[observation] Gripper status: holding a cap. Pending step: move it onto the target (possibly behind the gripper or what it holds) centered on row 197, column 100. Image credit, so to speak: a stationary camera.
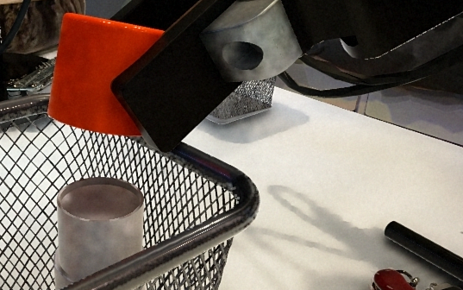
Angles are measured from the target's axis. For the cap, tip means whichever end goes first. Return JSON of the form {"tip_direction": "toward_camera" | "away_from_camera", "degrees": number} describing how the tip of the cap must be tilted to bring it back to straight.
{"tip_direction": "away_from_camera", "degrees": 12}
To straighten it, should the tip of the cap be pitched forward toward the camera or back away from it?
The tip should be pitched back away from the camera.
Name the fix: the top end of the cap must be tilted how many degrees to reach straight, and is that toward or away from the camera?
12 degrees toward the camera
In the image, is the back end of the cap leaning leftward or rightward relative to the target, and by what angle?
Rightward, 10°
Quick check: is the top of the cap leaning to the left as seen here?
No.
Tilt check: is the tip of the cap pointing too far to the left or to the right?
left
